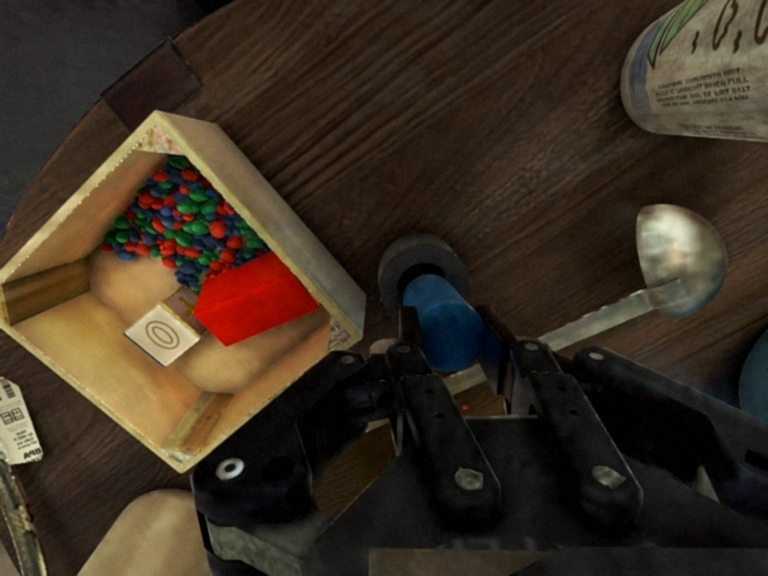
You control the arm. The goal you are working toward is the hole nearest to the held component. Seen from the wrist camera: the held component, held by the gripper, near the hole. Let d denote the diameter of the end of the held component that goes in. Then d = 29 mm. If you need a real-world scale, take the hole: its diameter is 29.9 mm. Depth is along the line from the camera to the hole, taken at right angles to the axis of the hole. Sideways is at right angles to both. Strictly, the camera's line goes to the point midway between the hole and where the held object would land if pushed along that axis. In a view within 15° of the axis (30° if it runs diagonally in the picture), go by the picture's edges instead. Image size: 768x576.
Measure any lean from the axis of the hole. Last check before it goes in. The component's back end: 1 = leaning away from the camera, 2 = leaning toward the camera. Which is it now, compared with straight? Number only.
2

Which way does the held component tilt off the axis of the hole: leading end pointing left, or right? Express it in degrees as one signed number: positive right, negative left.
-3

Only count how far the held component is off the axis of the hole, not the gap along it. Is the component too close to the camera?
No.

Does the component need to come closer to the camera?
Yes.
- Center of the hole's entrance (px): (424, 289)
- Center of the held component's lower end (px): (428, 299)
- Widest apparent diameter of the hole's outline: 55 px
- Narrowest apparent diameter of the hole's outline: 51 px
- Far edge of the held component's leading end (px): (437, 323)
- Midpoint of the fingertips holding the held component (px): (442, 325)
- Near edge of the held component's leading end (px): (420, 275)
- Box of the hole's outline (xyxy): [396, 262, 451, 314]
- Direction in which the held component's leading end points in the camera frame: [-0.03, -0.23, 0.97]
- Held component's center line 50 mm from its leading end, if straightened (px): (443, 340)
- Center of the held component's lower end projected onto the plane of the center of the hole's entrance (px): (428, 298)
